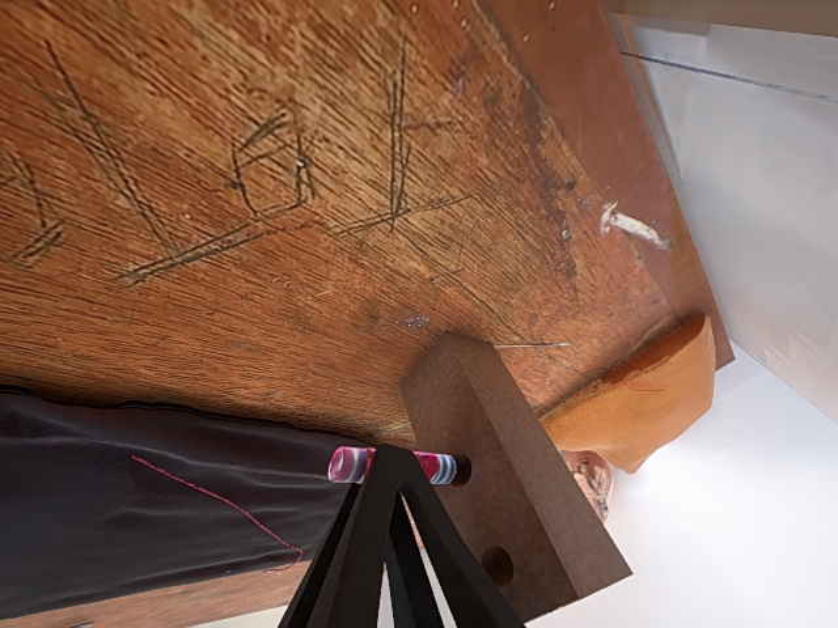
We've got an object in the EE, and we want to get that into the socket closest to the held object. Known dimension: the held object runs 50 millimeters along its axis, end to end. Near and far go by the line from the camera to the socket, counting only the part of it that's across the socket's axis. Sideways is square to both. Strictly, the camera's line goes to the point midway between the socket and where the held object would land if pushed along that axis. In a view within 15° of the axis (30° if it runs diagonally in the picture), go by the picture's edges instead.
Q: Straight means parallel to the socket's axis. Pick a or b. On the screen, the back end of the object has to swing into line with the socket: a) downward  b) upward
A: a
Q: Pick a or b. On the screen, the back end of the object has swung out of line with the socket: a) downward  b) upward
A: b
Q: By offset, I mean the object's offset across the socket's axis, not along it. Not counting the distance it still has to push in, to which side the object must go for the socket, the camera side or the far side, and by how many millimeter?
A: To the camera side, 4 mm.
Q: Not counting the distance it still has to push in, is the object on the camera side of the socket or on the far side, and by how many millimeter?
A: On the far side, 4 mm.
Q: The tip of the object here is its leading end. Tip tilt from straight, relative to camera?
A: 1.8° toward the camera.
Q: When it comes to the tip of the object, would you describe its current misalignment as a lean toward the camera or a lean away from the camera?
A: Toward
